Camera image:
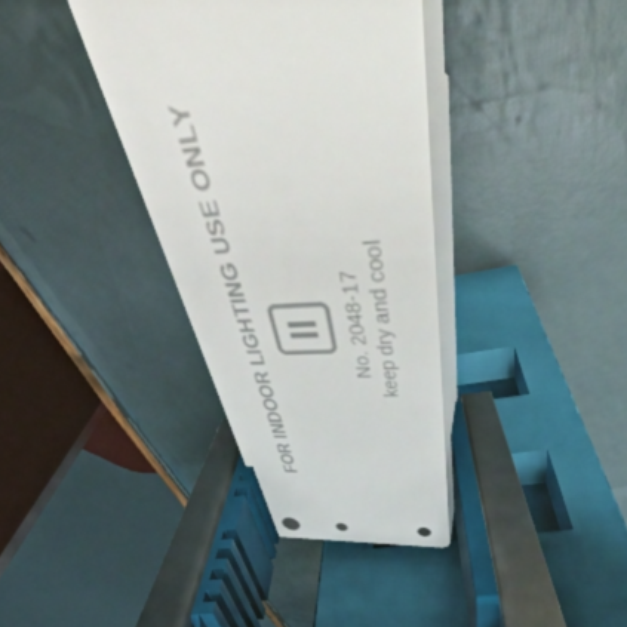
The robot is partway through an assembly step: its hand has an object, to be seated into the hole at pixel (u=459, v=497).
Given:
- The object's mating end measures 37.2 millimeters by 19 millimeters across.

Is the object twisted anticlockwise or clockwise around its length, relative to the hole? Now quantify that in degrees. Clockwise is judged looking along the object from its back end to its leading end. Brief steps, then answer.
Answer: Across its leading end, its midline runs from (285,504) to (454,513)
Matched to the hole, that would run from (282,514) to (454,502)
So it's rolled about 9° clockwise
So: 9 deg clockwise
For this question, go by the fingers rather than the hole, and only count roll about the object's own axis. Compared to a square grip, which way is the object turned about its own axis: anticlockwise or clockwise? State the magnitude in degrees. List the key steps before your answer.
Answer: Across its leading end, its midline runs from (285,504) to (454,513)
Square in the fingers, that would run from (282,515) to (454,501)
So it's rolled about 10° clockwise
So: 10 deg clockwise
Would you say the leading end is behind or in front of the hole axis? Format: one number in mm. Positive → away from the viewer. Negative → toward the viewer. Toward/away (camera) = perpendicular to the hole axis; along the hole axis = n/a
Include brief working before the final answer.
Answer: Leading end at (366,508), hole at (459,497)
Gap along the axis ≈ 3.8 mm
Pushed straight in, it lands at (370,520)
Its miss has a component of 6.1 px toward the viewer
Scale that way ≈ 3.34 px/mm
Offset = 6.1 / 3.34 = 1.8 mm
So: -1.8
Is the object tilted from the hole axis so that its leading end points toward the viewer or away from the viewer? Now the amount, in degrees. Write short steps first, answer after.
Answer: If it were straight, the object would be seen about 44° from end-on
It's seen about 45° from end-on
Its back end leans 45 - 44 = 1° away from the viewer, so its leading end points toward the viewer
So: 1 deg toward
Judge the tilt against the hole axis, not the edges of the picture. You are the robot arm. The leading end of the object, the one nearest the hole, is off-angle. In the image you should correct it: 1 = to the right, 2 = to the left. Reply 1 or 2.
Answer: 1
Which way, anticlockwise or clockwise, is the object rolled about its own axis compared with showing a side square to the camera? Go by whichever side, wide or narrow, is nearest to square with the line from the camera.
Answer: Clockwise
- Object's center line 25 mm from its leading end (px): (348,414)
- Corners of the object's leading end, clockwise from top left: (298,475), (457,481), (450,548), (272,536)
